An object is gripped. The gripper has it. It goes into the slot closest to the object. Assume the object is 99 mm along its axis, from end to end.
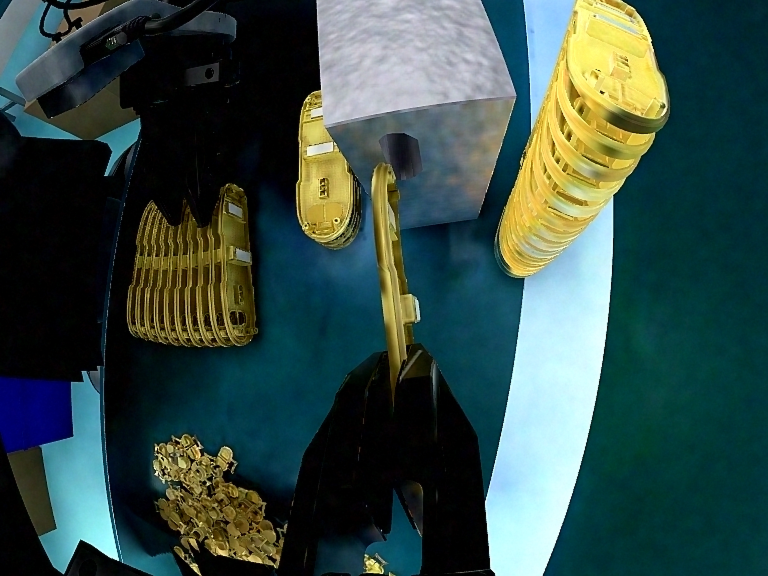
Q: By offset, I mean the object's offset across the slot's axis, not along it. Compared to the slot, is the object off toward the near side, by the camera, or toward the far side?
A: Toward the far side, 1.7 mm.
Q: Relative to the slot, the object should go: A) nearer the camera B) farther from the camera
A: A
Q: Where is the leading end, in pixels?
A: (384, 168)
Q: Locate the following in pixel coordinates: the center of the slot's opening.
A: (403, 158)
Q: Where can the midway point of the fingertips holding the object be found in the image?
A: (402, 355)
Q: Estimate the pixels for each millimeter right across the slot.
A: 3.1
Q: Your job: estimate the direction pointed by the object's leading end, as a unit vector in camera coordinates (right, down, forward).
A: [-0.11, -0.99, 0.09]
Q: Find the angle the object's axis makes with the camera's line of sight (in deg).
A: 67 deg
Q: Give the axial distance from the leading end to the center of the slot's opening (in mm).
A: 1.9 mm
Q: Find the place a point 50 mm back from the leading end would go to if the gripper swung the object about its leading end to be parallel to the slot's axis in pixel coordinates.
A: (404, 322)
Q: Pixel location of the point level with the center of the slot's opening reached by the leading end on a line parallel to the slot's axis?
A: (383, 163)
